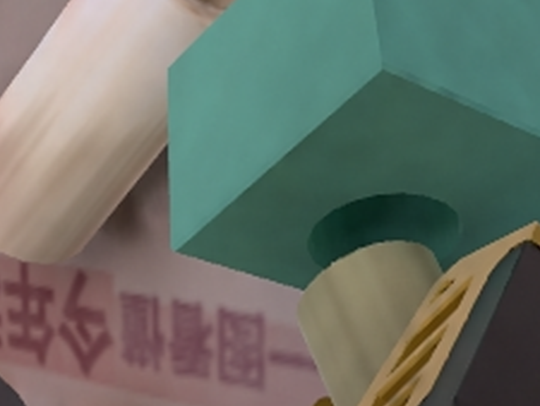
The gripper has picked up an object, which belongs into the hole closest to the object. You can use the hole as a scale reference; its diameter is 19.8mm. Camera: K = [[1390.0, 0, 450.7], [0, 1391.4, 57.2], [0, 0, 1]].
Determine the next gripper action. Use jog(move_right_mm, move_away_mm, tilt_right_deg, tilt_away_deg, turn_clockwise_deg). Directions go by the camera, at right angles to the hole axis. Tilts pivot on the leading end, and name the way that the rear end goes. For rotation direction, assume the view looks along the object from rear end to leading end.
jog(3.2, -0.6, -16, 1, 0)
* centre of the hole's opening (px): (385, 238)
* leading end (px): (366, 287)
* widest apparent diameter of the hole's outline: 155 px
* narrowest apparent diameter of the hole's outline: 84 px
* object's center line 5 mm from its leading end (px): (381, 319)
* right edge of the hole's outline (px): (463, 227)
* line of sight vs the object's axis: 60°
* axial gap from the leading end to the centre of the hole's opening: 6.4 mm
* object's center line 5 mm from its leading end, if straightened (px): (370, 322)
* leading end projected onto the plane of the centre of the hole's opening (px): (360, 244)
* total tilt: 16°
